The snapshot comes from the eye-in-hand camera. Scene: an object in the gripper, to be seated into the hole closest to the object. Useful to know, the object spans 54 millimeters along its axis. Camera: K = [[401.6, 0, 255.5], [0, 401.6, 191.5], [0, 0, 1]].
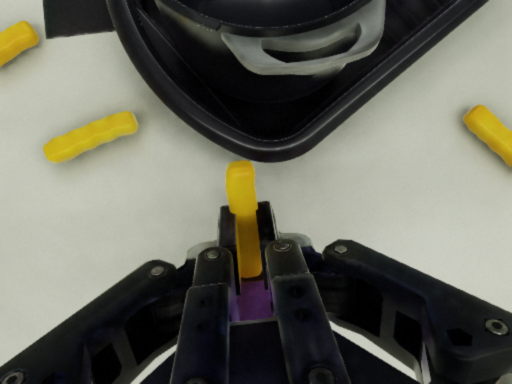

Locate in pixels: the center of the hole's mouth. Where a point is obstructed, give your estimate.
[253, 271]

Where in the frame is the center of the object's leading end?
[249, 272]

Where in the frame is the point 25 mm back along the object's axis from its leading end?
[245, 225]

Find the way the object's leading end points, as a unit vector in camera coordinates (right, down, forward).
[0.07, 0.91, 0.42]

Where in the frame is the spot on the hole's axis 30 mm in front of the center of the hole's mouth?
[248, 216]

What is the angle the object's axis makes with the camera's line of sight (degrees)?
54

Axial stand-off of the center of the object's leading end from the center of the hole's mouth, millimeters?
2.8 mm

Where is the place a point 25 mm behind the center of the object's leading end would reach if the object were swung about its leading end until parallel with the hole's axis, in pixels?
[245, 225]

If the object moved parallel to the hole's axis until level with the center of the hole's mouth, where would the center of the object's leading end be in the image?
[250, 277]

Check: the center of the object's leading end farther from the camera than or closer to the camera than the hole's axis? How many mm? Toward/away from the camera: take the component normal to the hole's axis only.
4.4 mm closer

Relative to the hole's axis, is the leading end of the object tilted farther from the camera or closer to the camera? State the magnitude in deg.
0°

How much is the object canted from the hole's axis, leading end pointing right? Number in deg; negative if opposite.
0

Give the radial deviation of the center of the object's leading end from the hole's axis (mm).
4.7
